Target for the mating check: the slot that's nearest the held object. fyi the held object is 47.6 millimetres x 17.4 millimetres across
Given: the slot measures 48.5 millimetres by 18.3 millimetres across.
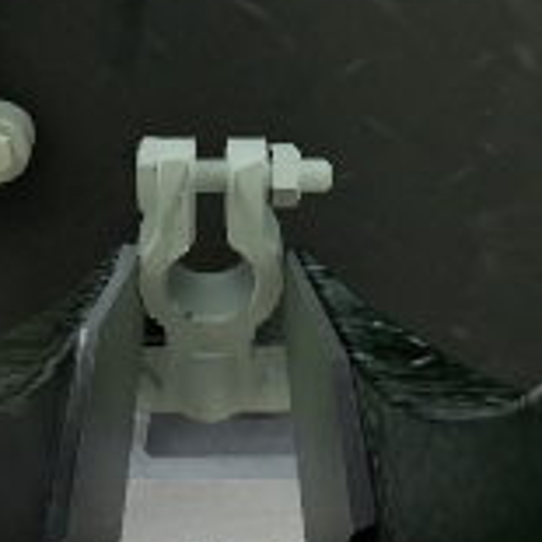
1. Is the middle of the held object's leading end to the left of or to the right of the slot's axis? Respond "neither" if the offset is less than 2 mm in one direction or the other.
left
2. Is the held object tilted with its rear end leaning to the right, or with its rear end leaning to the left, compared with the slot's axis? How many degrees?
0 deg
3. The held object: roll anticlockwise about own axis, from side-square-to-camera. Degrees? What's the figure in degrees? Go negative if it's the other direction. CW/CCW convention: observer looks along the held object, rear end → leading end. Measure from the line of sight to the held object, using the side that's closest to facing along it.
+1
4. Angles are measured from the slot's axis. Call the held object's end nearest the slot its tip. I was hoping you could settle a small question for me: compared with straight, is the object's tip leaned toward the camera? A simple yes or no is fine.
Yes
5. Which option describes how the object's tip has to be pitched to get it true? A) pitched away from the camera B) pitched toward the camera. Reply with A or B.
A
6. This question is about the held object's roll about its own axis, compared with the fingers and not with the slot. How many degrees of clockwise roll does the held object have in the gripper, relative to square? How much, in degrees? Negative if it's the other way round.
-1
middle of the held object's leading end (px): [209, 393]
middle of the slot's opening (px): [241, 419]
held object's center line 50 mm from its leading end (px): [210, 202]
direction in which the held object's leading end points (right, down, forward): [0.00, 0.85, 0.53]
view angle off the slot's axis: 28 deg
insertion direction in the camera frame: [0.01, 0.70, 0.71]
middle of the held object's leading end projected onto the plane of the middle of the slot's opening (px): [209, 422]
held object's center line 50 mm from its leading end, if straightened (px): [206, 243]
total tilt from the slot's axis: 13 deg
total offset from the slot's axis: 7.6 mm
